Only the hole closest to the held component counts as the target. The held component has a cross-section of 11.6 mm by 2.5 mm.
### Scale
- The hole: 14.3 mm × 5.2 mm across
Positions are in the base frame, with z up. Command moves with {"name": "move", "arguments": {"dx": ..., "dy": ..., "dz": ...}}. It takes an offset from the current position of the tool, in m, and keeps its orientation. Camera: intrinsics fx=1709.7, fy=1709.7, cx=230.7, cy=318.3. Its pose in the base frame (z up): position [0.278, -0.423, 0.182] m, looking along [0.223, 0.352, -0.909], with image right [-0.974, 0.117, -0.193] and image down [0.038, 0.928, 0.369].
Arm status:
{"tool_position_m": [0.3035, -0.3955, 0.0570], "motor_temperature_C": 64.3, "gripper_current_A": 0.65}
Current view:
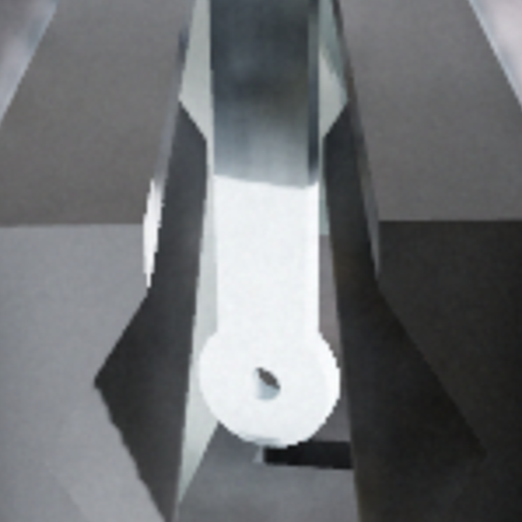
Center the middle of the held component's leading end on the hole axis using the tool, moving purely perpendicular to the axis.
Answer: {"name": "move", "arguments": {"dx": -0.0065, "dy": 0.0007, "dz": 0.0019}}
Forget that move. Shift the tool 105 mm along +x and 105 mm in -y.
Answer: {"name": "move", "arguments": {"dx": 0.1050, "dy": -0.1050, "dz": 0.0000}}
